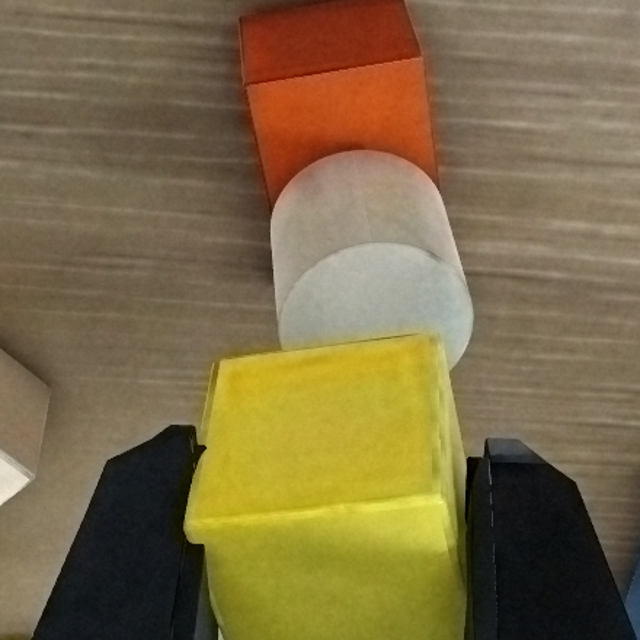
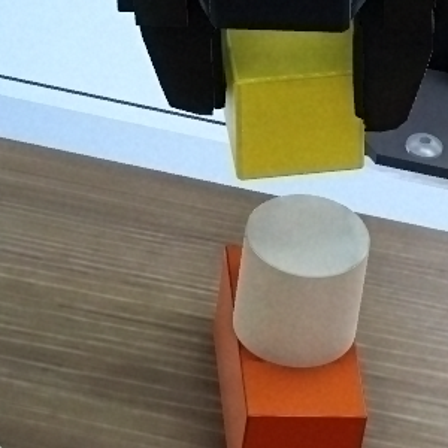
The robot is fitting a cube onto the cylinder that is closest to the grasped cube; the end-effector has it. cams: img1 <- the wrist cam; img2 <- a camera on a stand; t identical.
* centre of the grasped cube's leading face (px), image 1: [345, 429]
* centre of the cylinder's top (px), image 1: [376, 327]
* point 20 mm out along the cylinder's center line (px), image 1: [392, 411]
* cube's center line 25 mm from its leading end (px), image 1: [339, 575]
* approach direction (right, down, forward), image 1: [-0.04, -0.52, 0.86]
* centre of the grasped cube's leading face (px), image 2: [292, 135]
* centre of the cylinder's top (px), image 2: [308, 234]
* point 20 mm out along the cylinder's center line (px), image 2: [318, 169]
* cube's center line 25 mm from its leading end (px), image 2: [291, 49]
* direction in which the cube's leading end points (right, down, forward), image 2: [-0.04, 0.71, 0.70]
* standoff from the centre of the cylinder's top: 27 mm
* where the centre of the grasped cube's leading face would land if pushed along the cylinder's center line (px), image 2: [279, 222]
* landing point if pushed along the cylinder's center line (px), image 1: [329, 313]
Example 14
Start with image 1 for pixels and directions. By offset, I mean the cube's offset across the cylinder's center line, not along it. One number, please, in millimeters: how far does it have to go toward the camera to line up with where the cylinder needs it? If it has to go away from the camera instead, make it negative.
-4 mm
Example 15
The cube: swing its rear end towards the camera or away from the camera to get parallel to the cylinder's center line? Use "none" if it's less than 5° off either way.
none
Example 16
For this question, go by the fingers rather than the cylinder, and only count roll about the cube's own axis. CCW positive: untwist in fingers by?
-11.0°
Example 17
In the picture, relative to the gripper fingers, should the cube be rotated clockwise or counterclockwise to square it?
It should be rotated clockwise.
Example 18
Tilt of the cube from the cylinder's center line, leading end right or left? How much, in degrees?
right, 7.0°
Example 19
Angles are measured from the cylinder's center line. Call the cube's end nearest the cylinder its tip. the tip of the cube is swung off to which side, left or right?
right
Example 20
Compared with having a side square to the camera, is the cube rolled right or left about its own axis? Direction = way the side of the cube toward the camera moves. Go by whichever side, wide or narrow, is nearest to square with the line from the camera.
left
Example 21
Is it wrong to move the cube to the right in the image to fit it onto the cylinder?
No
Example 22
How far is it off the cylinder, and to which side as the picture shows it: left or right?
7 mm to the left
